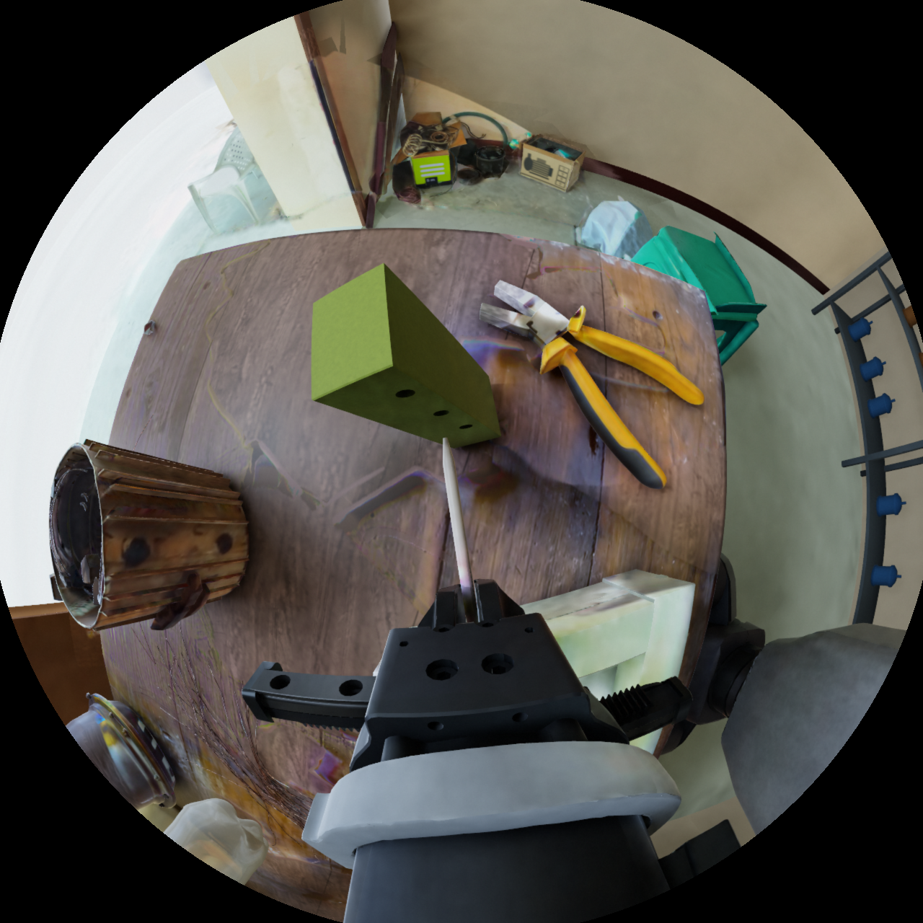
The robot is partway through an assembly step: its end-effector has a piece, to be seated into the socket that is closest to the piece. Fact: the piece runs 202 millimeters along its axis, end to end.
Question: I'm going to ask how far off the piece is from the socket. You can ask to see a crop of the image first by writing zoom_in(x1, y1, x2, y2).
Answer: zoom_in(400, 390, 500, 490)
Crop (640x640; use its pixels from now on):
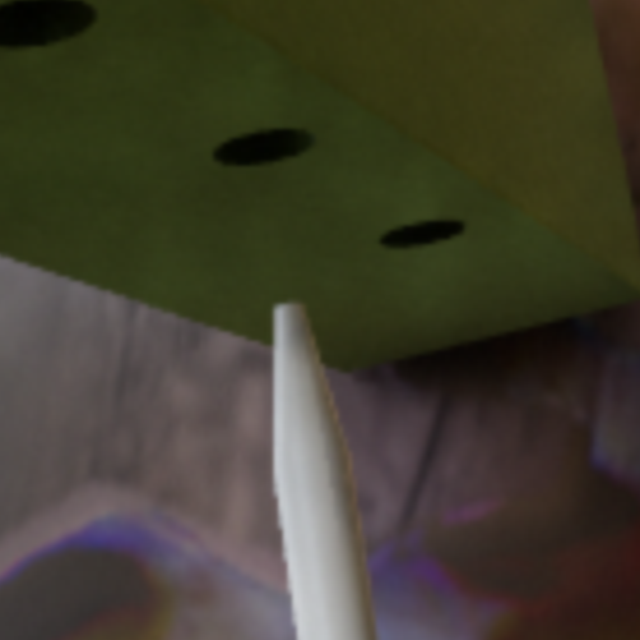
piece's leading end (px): (289, 306)
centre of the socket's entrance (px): (264, 147)
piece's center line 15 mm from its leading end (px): (319, 503)
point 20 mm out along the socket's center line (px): (308, 408)
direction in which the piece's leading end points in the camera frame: [-0.16, -0.96, 0.24]
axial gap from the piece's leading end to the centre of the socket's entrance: 12 mm
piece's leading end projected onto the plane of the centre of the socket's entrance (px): (263, 154)
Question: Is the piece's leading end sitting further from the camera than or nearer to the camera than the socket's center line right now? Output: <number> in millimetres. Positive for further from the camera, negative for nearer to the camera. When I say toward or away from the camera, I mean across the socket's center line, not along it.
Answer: 2
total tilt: 5°
